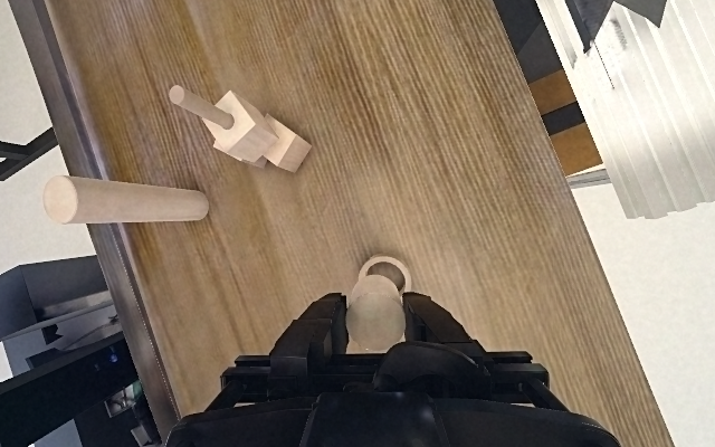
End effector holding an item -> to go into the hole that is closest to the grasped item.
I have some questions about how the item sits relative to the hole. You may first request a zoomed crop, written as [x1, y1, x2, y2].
[320, 250, 440, 370]
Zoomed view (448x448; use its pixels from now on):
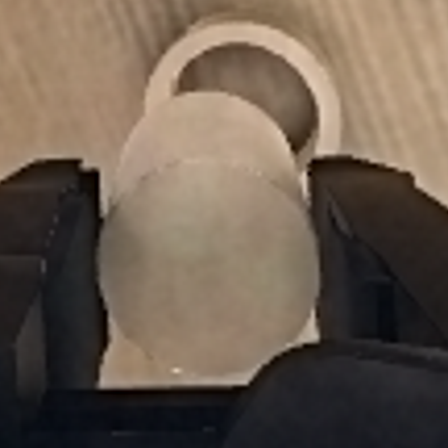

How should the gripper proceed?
Tilt the item's tail end 7° to the left, pivoting on its leading end. Move the item 2.6 mm to the right and 1.0 mm further from the camera. Then push it straight in.

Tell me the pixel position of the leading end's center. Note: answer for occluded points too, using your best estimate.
(207, 177)

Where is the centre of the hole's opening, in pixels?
(240, 120)

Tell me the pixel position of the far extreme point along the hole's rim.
(217, 192)

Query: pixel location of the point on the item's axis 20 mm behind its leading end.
(207, 233)

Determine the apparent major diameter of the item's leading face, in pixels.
178 px

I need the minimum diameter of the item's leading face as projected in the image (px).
172 px

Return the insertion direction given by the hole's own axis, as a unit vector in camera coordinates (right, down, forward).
[0.21, -0.04, 0.98]

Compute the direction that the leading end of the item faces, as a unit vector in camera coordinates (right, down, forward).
[0.08, -0.05, 1.00]

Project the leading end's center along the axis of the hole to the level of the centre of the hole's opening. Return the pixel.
(229, 112)
